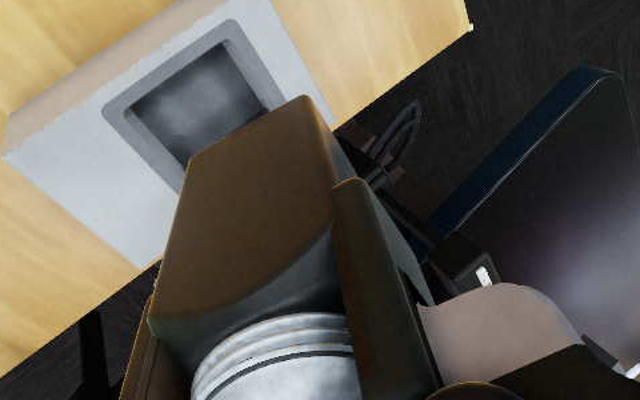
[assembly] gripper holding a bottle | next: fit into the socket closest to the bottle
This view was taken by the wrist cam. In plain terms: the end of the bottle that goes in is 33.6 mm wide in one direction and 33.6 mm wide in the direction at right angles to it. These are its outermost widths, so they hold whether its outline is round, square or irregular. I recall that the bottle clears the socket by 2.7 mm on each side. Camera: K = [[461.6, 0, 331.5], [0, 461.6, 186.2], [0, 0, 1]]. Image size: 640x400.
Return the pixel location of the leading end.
(281, 176)

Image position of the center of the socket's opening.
(213, 123)

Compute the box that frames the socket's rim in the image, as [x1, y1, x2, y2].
[118, 34, 291, 200]

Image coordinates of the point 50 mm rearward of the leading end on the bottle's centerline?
(298, 334)

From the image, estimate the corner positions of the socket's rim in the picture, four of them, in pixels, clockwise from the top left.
(118, 112), (229, 34), (291, 131), (200, 200)

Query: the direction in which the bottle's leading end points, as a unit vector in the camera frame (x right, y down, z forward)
[-0.14, -0.52, 0.84]

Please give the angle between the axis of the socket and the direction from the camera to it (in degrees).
25°

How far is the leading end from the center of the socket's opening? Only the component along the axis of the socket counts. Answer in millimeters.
42.8 mm

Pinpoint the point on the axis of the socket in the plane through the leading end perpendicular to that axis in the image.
(260, 181)

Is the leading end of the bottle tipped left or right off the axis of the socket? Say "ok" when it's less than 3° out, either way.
Right

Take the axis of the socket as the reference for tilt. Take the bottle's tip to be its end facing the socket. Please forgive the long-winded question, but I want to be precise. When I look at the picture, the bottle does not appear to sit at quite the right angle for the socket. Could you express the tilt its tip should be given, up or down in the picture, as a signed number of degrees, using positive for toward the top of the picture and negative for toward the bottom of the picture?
-2°

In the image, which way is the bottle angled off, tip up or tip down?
Tip up

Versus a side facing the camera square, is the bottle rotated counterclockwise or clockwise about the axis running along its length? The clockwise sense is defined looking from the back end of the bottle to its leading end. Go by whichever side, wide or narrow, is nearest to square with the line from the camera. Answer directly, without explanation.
Counterclockwise

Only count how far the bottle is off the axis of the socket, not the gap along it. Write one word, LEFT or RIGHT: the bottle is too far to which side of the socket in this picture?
RIGHT

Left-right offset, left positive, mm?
-5.6 mm

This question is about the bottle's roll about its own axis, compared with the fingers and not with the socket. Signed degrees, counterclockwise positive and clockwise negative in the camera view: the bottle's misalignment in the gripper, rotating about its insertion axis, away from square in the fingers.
-3°
